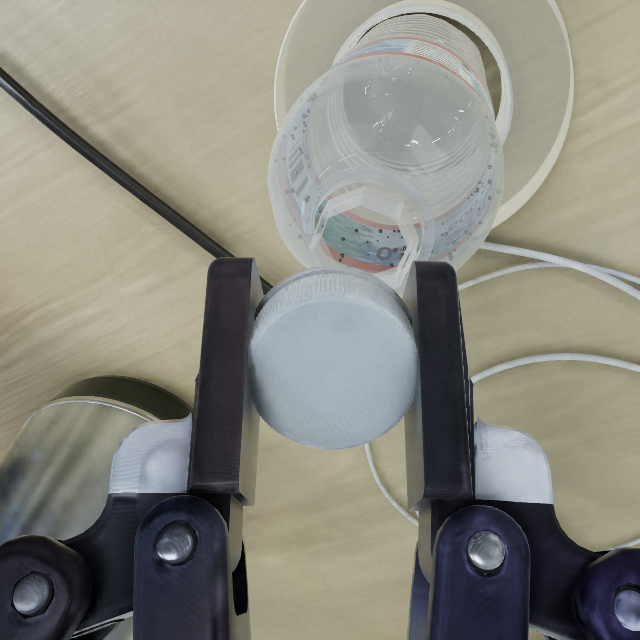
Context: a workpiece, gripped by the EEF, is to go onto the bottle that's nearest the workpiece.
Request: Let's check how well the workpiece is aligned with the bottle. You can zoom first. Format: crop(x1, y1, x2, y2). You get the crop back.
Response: crop(200, 130, 510, 440)
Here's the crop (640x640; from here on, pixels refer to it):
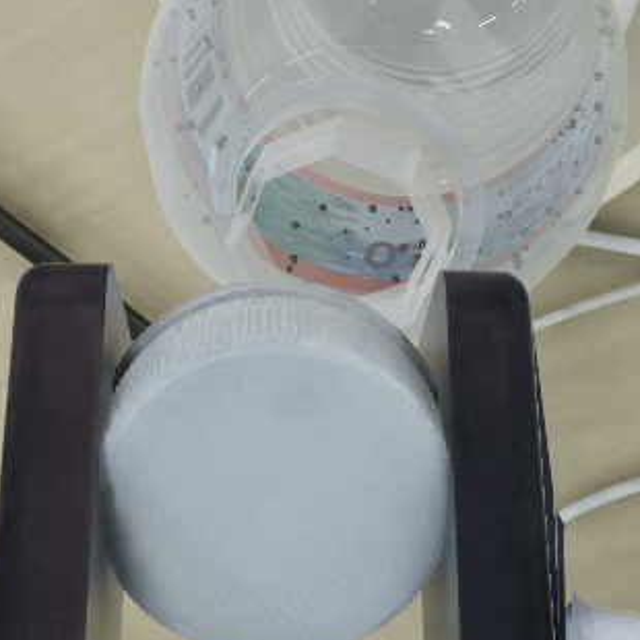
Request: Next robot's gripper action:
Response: Tilt the workpiece's back end 7 deg left and 11 deg to the far side, pivoting on its leading end. Move the workpiece 2 mm to the near side. Then push it straight on.
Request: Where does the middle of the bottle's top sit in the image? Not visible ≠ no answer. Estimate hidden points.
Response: (333, 249)
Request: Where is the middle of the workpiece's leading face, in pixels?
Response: (272, 443)
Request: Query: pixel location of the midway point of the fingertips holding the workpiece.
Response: (274, 310)
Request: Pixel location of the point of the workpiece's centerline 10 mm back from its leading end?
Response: (272, 497)
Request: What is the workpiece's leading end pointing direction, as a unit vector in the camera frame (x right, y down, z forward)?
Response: [0.02, -0.37, 0.93]
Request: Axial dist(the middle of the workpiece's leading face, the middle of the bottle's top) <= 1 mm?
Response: No
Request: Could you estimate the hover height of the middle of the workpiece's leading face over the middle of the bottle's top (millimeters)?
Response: 35 mm
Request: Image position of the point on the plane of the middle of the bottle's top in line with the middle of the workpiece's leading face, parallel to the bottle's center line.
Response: (327, 269)
